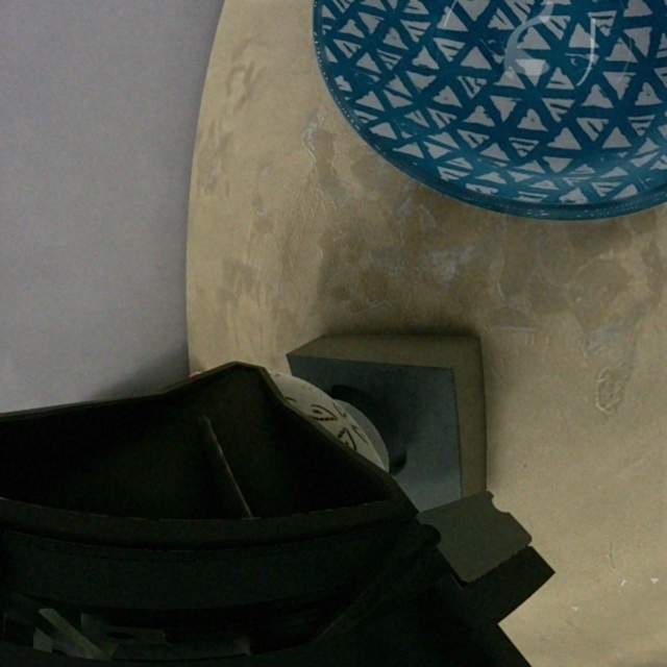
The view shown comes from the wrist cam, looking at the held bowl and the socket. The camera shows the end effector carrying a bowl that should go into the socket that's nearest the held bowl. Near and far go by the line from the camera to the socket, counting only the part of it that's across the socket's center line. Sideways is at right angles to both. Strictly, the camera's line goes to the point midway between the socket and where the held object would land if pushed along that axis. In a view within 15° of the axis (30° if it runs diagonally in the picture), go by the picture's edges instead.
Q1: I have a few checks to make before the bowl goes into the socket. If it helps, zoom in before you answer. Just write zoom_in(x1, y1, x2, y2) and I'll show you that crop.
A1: zoom_in(250, 350, 470, 570)
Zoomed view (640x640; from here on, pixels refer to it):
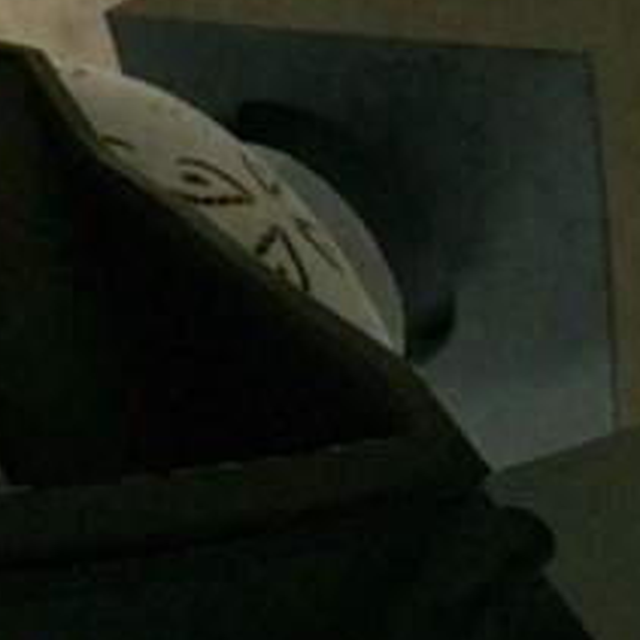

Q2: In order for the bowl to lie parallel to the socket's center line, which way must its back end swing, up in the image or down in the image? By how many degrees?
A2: Down, 6 degrees

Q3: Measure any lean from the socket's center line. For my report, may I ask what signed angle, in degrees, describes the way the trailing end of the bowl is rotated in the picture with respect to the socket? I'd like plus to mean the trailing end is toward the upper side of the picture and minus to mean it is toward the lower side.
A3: +6°

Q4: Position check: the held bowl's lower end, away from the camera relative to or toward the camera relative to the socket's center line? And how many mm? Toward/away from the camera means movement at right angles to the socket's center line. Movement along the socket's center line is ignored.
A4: Toward, 6.8 mm

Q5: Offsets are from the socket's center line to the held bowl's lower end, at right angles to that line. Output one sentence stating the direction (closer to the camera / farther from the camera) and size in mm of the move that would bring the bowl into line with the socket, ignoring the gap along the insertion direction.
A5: Move it 6.8 mm farther from the camera.

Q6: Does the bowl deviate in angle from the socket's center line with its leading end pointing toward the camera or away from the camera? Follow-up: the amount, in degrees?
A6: Toward, 2 degrees
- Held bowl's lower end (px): (297, 269)
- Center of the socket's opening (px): (313, 246)
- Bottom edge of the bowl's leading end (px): (383, 381)
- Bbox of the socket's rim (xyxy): [194, 101, 454, 373]
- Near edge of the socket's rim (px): (394, 173)
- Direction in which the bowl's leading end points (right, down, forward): [0.73, -0.30, 0.61]
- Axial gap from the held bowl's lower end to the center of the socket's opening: 10.3 mm
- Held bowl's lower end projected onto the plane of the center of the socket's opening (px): (334, 236)
